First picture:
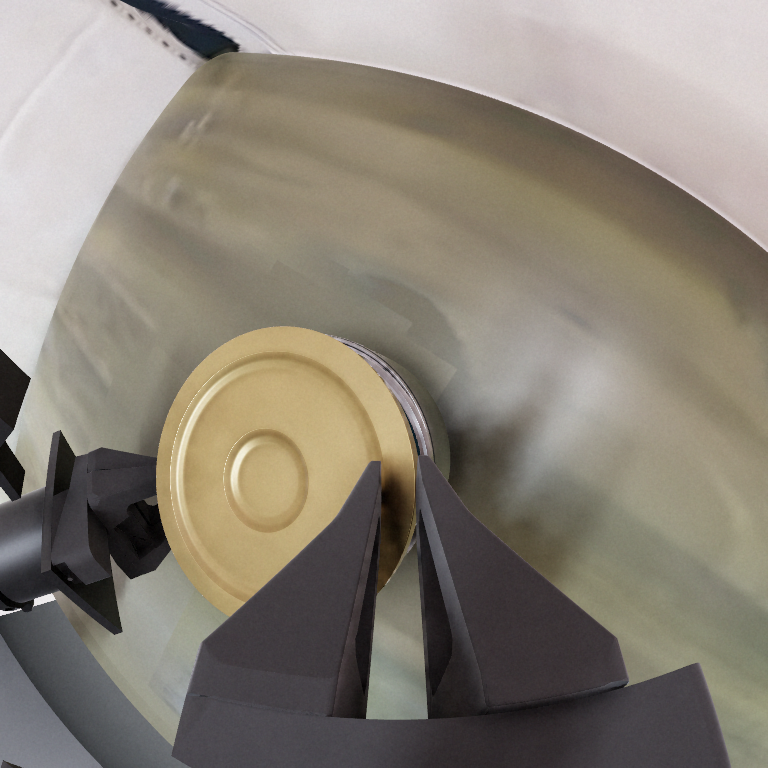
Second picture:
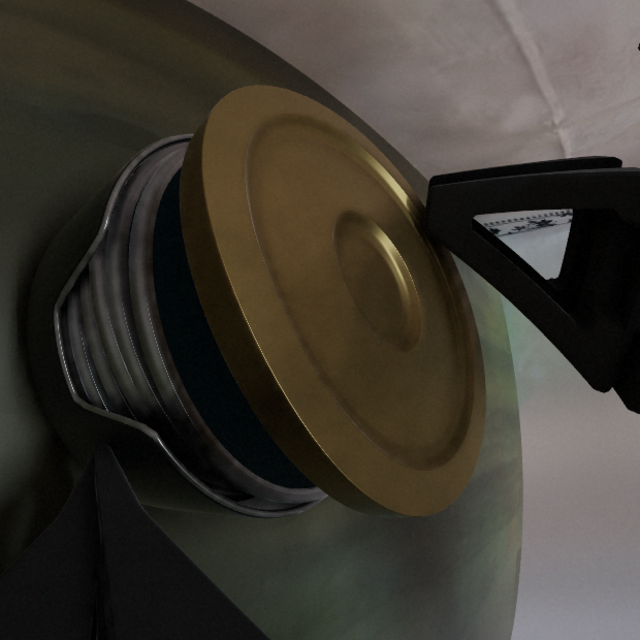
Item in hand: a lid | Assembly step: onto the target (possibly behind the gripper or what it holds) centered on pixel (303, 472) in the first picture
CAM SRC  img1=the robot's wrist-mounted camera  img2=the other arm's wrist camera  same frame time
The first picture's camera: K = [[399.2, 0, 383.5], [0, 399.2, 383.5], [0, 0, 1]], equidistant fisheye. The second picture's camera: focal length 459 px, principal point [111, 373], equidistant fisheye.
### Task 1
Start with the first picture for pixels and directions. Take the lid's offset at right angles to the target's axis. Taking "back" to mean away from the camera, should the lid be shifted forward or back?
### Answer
forward

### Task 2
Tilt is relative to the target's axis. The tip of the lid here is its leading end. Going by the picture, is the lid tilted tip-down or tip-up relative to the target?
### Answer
tip-down

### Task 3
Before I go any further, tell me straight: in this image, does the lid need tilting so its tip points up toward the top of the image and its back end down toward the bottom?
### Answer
Yes
